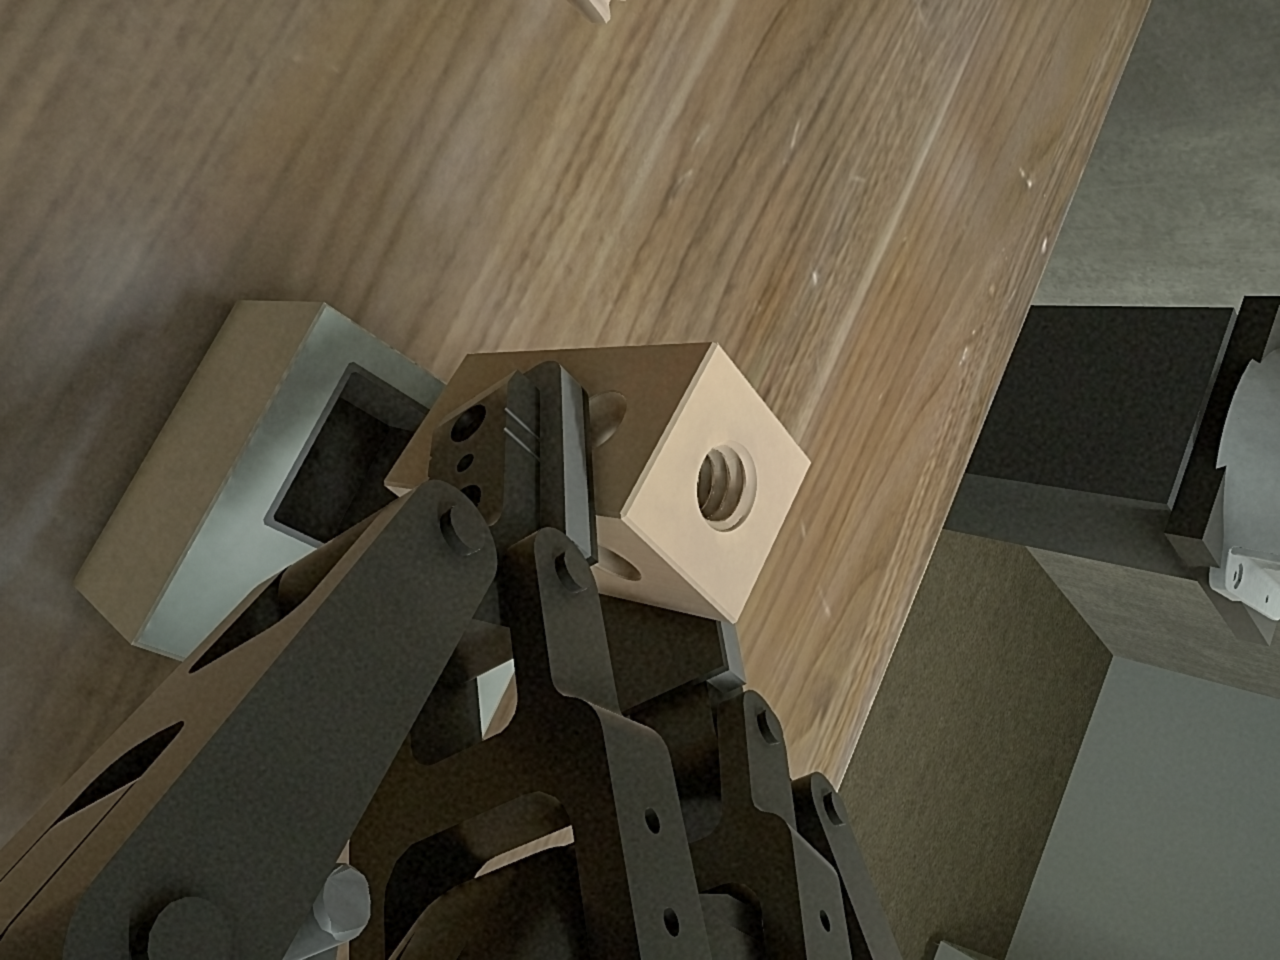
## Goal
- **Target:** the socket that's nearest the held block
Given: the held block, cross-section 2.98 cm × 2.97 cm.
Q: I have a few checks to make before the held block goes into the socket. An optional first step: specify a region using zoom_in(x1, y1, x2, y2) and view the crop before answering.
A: zoom_in(100, 120, 840, 860)
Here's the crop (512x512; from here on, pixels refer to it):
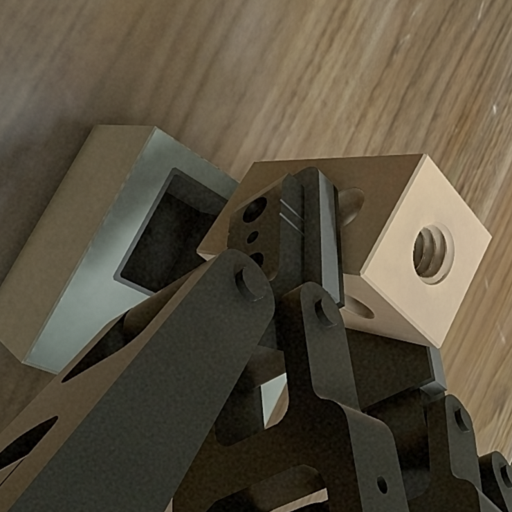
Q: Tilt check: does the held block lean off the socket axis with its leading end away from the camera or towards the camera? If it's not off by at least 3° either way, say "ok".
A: ok
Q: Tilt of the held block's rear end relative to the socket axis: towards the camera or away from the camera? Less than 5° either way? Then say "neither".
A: neither
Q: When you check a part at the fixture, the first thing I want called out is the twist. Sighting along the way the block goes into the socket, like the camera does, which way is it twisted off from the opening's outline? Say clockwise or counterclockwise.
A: clockwise
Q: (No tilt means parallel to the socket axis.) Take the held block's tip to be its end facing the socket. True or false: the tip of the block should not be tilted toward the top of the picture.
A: False
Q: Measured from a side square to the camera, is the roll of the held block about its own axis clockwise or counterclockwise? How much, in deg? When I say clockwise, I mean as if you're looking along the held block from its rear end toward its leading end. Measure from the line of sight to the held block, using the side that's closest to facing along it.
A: 31° clockwise
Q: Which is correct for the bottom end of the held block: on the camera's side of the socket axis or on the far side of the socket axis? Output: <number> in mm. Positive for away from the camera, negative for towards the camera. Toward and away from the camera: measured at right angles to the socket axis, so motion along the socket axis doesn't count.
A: +12
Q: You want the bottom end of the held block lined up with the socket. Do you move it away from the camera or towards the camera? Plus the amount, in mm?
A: 12 mm towards
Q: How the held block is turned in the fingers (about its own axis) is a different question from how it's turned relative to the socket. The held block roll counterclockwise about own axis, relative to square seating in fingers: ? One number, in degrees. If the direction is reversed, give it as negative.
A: -1
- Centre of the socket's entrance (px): (194, 249)
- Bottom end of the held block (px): (262, 237)
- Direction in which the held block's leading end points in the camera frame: [-0.70, -0.07, 0.71]
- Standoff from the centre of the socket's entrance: 13 mm
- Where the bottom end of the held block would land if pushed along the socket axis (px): (239, 231)
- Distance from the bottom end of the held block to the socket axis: 15 mm
